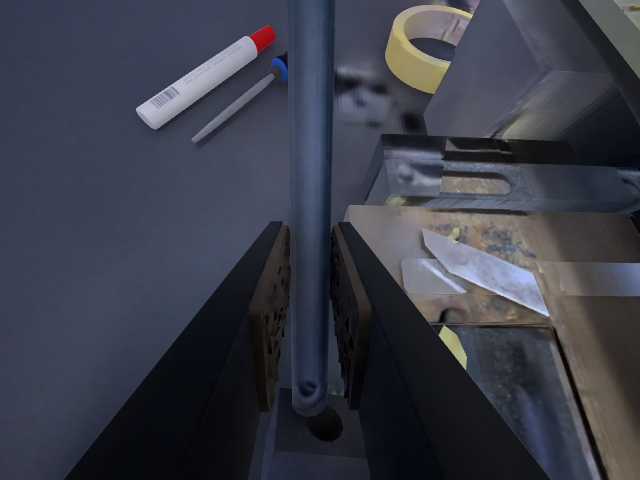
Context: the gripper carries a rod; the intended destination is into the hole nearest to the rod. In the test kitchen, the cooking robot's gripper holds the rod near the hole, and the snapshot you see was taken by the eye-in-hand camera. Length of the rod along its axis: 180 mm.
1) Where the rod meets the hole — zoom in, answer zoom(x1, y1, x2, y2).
zoom(200, 280, 390, 470)
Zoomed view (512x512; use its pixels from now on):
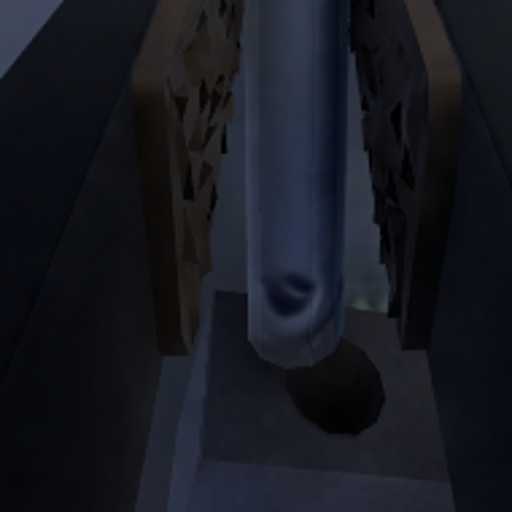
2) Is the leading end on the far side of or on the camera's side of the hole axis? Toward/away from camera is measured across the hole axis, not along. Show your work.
Leading end at (295, 323), hole at (334, 380)
Gap along the axis ≈ 3.6 mm
Pushed straight in, it lands at (289, 344)
Its miss has a component of 14.4 px away from the camera
Scale that way ≈ 6.08 px/mm
Offset = 14.4 / 6.08 = 2.4 mm
Final answer: Far side
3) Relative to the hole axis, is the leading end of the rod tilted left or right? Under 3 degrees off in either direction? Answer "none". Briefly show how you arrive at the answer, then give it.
Leading end at (295, 323)
30 mm back along its center line: (296, 137)
If it were straight, that would be at (347, 139)
The difference has a component of 48.6 px left
At about 7.25 px/mm, that's 48.6 / 7.25 = 6.7 mm
Its tail end leans asin(6.7 / 30) = 13° that way, so its leading end points right
Final answer: Right
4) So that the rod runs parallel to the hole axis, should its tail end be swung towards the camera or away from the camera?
Away
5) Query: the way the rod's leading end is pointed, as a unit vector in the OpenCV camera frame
[-0.01, 0.98, 0.18]
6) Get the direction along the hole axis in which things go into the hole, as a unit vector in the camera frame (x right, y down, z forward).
[-0.25, 0.96, 0.15]
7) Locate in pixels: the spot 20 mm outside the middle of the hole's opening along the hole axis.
(371, 257)
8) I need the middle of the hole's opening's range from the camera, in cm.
11.0 cm
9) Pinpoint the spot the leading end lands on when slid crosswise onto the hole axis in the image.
(340, 358)
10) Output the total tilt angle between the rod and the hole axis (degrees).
14 degrees
